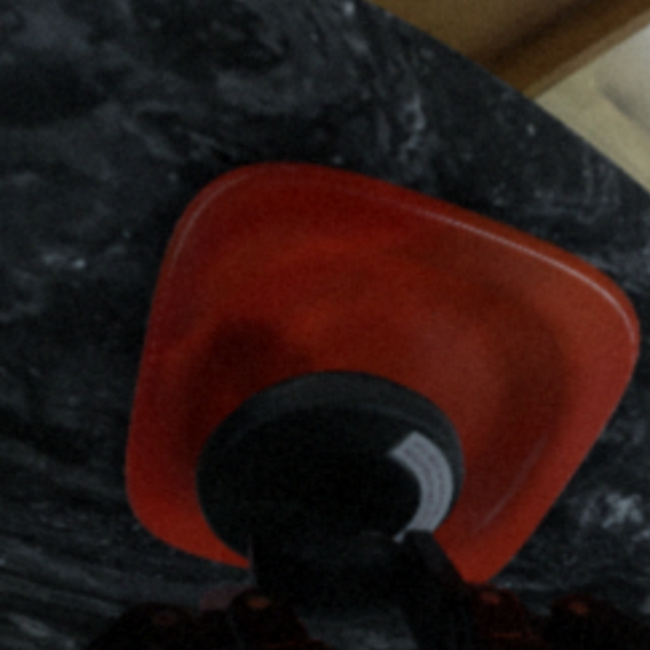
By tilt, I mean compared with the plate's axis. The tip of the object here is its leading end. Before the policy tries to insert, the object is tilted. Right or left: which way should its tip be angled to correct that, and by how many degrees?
Right, 2.9 degrees
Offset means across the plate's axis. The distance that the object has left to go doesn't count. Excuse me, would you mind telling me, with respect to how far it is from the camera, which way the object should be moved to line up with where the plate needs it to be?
Farther from the camera
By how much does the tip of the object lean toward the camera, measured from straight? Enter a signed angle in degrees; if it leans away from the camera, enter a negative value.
8.4°
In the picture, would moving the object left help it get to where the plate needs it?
No
